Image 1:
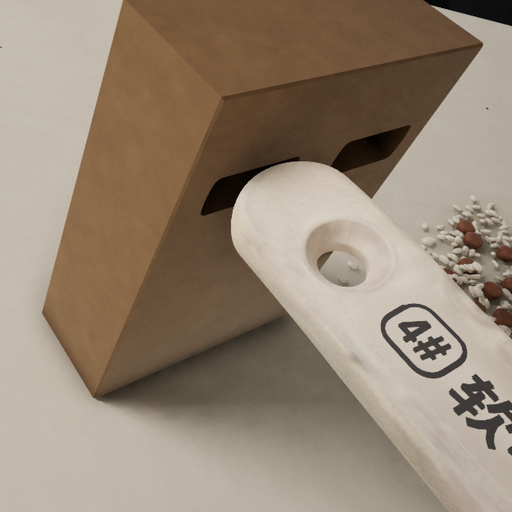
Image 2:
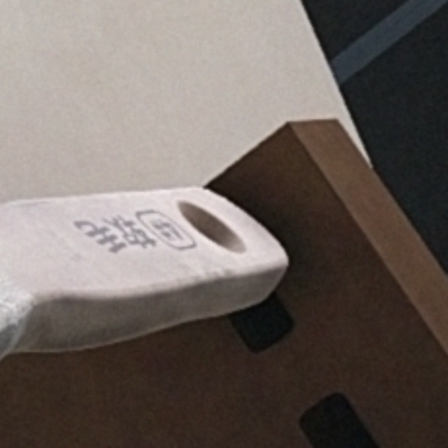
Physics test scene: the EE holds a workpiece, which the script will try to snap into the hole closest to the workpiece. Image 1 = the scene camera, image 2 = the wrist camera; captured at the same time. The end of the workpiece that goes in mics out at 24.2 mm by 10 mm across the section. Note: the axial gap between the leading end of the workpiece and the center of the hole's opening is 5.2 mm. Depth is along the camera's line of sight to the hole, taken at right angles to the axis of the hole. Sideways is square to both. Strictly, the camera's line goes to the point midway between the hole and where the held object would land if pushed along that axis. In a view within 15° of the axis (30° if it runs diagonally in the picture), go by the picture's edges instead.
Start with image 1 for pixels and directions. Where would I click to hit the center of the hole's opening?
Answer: (250, 186)
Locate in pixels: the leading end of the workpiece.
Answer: (260, 181)
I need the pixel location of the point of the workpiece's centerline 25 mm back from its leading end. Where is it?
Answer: (348, 275)
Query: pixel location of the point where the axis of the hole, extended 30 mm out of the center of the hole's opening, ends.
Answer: (348, 292)
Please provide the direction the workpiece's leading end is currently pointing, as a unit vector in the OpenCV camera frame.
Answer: [-0.49, -0.71, 0.51]
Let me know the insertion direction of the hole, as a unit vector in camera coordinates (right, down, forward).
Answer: [-0.50, -0.71, 0.49]
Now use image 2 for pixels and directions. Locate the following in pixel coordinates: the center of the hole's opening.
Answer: (239, 287)
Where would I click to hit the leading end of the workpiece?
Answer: (243, 241)
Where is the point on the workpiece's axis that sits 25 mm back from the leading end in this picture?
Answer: (192, 251)
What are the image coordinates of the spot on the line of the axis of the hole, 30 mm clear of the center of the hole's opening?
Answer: (178, 307)
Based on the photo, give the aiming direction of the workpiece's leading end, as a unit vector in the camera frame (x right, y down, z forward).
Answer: [0.40, -0.03, 0.92]
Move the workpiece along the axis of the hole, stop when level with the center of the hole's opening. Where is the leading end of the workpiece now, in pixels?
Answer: (253, 238)
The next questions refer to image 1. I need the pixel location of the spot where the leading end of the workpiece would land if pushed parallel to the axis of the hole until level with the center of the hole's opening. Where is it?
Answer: (243, 164)
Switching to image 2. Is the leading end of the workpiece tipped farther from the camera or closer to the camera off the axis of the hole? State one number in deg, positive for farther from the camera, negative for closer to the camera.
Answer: 0
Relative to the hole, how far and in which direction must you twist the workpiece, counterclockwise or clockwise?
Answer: Twist it 17° clockwise.
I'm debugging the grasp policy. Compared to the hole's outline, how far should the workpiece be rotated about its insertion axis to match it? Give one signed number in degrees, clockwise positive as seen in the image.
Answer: 17°
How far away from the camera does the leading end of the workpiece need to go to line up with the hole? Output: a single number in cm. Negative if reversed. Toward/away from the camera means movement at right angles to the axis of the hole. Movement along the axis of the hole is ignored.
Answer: 0.55
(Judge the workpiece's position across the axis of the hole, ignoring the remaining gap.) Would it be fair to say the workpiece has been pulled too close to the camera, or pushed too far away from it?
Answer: pulled
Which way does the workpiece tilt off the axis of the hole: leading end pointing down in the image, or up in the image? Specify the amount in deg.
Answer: 1° down
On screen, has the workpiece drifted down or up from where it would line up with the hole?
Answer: Up
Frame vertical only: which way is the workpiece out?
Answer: Toward the top
